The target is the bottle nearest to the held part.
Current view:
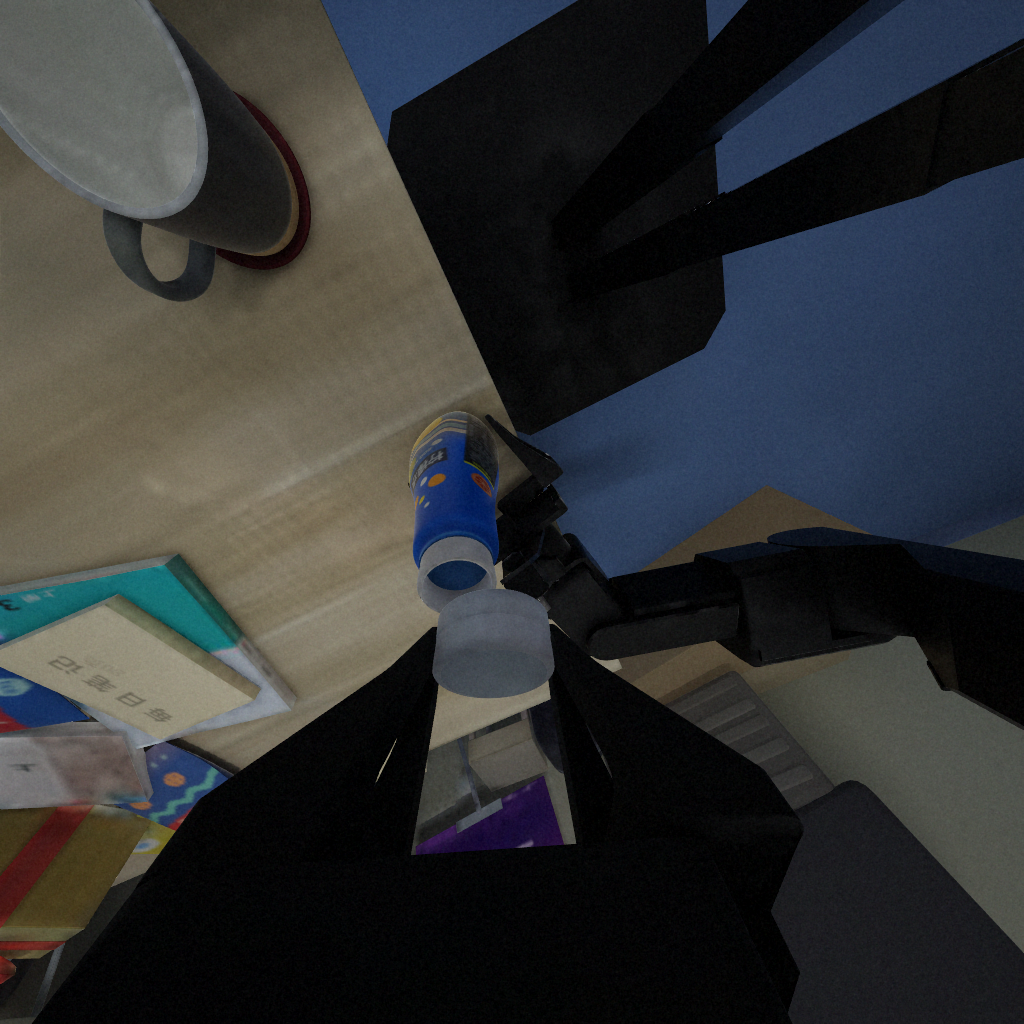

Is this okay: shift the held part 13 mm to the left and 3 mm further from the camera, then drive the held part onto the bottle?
Not yet. Swing the held part's rear end 6 degrees to the right and 11 degrees nearer to the camera, pivoting on its leading end. Then make that move, and guide it straight on.
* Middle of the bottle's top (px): [457, 587]
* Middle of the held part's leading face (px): [493, 621]
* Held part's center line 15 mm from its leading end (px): [494, 660]
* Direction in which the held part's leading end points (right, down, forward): [-0.05, -0.64, 0.77]
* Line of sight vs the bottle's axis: 42 degrees
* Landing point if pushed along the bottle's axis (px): [487, 578]
